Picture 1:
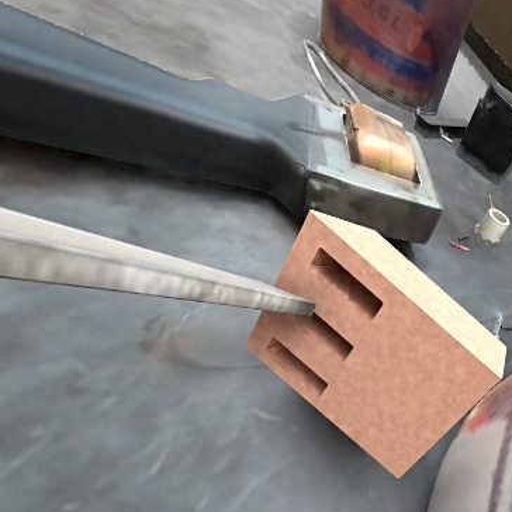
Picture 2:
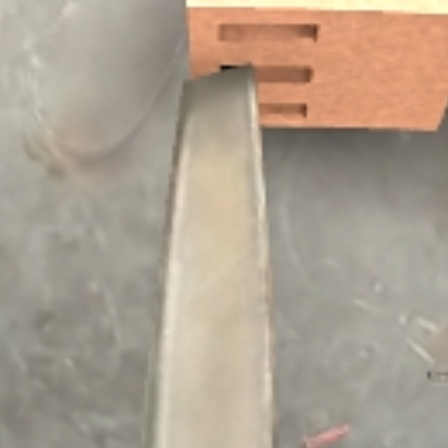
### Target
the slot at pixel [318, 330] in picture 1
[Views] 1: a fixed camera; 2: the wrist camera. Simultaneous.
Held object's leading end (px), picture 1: (285, 299)
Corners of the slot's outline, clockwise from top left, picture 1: (294, 294), (354, 346), (342, 364), (284, 314)
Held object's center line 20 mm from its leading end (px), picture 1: (215, 284)
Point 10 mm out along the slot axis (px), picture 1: (290, 337)
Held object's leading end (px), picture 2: (219, 78)
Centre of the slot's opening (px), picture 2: (266, 75)
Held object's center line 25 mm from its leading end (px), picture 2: (217, 155)
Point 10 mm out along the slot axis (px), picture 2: (266, 111)
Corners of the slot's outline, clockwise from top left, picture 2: (219, 65), (313, 66), (310, 84), (219, 83)
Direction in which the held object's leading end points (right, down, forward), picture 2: [0.06, -0.78, 0.62]
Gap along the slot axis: 0.25 cm
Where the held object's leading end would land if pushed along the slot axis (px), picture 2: (219, 68)
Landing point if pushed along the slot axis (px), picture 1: (292, 298)
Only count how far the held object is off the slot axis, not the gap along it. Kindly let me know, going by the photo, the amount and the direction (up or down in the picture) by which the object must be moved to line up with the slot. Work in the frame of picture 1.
Down, 9.5 mm
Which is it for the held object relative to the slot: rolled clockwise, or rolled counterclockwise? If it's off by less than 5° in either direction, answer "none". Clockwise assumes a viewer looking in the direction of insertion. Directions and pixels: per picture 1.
Counterclockwise
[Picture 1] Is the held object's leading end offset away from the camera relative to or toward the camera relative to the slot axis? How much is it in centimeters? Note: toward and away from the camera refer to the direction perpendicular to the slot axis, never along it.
0.53 cm away
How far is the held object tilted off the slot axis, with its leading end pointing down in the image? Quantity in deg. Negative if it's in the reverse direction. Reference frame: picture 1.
10
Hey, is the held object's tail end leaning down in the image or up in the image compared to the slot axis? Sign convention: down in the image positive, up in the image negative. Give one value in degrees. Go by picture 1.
-10
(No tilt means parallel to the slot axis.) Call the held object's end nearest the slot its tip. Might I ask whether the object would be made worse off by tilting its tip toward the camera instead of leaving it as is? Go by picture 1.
No
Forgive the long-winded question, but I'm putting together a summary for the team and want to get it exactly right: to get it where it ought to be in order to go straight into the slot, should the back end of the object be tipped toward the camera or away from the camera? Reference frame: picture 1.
Away
